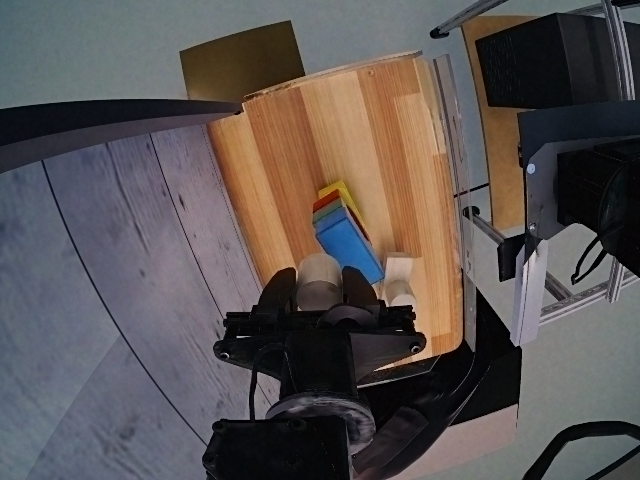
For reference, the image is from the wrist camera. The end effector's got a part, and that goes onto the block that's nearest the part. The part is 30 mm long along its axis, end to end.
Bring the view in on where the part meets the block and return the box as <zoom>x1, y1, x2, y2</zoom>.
<zoom>190, 150, 420, 380</zoom>
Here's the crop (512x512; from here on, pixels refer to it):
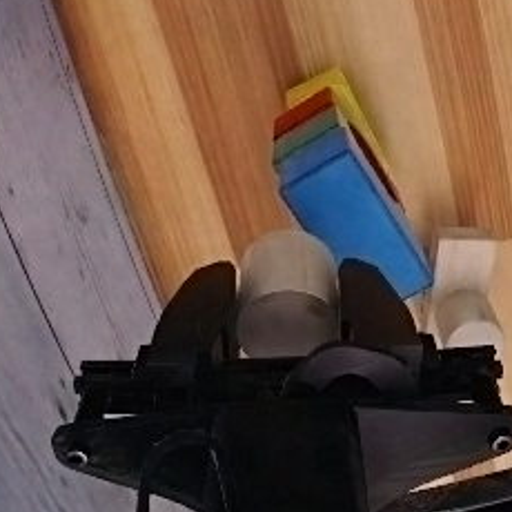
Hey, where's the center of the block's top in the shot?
(359, 241)
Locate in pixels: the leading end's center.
(288, 268)
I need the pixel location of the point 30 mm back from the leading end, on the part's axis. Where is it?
(288, 332)
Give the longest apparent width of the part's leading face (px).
94 px
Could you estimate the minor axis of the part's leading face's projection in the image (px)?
77 px
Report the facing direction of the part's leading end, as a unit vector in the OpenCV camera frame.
[0.00, -0.48, 0.88]
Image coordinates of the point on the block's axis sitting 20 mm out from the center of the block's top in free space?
(364, 268)
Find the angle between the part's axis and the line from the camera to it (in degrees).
34°
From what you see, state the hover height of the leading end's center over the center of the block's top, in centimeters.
2.8 cm
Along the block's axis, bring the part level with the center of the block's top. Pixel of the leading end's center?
(288, 228)
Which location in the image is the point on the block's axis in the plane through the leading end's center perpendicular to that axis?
(367, 281)
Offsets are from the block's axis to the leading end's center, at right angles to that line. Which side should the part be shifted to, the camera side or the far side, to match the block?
The far side, 7 mm.
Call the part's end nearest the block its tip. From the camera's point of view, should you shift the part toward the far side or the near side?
The far side
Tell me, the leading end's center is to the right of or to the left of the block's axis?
left
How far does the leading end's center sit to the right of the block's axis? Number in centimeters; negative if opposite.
-2.4
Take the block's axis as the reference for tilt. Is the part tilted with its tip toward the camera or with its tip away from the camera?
It's tilted 6° with its tip toward the camera.
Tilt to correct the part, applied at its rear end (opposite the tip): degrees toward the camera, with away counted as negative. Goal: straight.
6°
